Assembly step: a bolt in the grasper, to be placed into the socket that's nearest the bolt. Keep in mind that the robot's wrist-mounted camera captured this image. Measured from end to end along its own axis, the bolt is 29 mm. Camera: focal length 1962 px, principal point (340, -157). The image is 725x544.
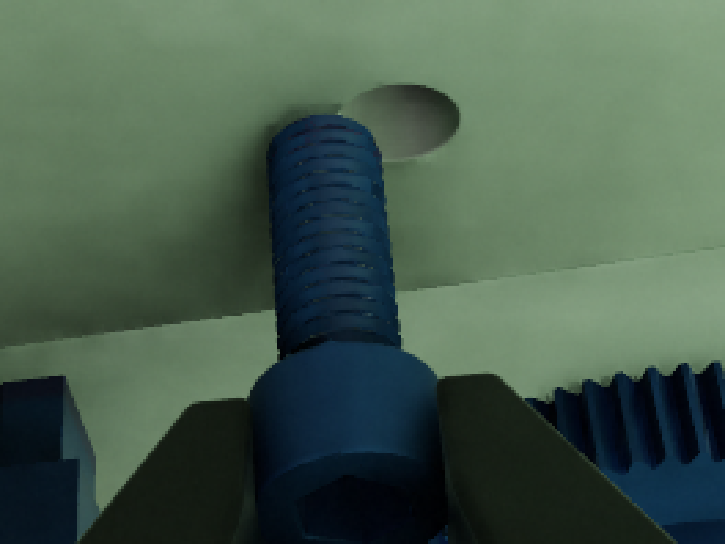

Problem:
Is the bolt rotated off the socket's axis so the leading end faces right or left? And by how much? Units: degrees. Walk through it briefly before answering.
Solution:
Leading end at (323, 152)
20 mm back along its center line: (345, 391)
If it were straight, that would be at (345, 405)
The difference has a component of 1.8 px right
At about 15.56 px/mm, that's 1.8 / 15.56 = 0.1 mm
Its rear end leans asin(0.1 / 20) = 0° that way
Answer: 0°
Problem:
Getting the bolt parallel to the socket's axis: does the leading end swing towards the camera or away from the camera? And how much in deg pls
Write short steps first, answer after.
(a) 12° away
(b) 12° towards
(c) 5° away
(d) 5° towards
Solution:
If it were straight, the bolt would be seen about 54° from end-on
It's seen about 49° from end-on
Its rear end leans 54 - 49 = 5° towards the camera, so its leading end points away from the camera
Answer: d
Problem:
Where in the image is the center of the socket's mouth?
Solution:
(396, 125)
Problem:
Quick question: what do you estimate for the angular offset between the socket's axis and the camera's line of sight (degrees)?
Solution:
53
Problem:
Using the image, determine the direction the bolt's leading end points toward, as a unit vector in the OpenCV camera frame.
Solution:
[-0.08, -0.64, 0.76]
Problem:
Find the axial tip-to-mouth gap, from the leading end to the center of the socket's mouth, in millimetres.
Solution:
2.0
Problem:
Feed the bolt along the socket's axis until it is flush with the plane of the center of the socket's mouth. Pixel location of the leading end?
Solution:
(321, 129)
